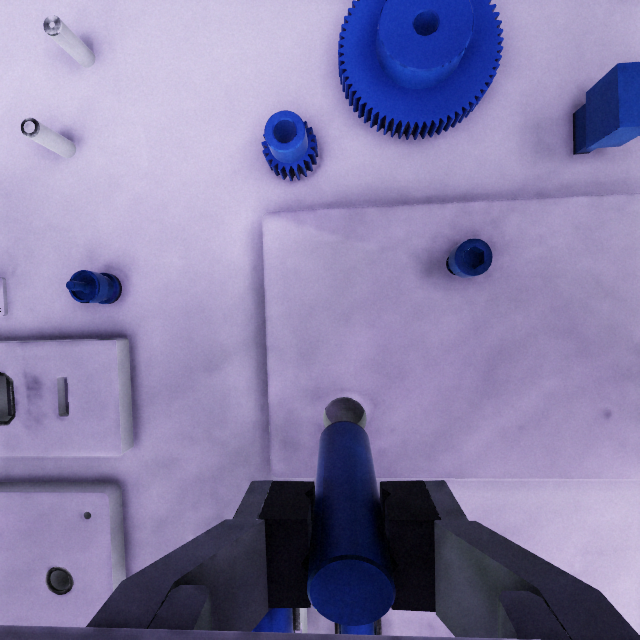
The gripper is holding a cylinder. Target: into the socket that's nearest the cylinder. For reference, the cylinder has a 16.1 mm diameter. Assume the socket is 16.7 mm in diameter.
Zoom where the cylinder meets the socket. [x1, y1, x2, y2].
[180, 290, 480, 590]
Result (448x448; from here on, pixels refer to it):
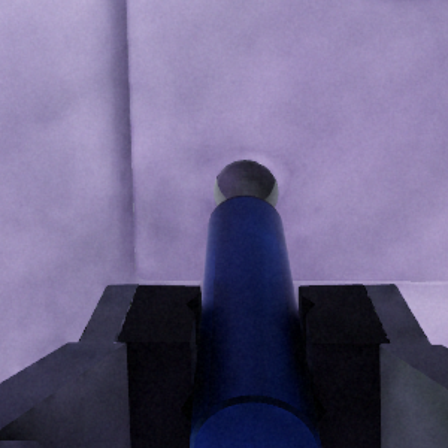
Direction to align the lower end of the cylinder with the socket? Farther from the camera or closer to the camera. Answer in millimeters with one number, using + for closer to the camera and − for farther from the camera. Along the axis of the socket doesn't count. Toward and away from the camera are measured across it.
-0.4
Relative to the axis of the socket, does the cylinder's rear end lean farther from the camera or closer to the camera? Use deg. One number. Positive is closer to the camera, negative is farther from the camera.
-10
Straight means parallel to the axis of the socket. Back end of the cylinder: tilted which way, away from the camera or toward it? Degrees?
Away from the camera, 10°
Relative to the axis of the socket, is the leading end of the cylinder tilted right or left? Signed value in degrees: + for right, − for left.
-1
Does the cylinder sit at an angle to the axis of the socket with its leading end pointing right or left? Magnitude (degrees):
left, 1 degree
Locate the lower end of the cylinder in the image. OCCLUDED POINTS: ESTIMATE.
[245, 228]
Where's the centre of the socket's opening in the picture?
[245, 192]
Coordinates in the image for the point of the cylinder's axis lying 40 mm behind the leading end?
[251, 388]
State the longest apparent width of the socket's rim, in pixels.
65 px
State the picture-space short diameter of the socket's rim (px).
63 px
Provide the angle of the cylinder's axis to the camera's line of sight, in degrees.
31 degrees
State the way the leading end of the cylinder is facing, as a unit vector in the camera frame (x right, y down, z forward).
[0.05, -0.21, 0.98]
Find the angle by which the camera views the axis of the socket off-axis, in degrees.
18 degrees
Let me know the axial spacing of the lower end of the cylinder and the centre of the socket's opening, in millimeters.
26.0 mm
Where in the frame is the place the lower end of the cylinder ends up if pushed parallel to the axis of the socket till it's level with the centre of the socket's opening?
[245, 190]
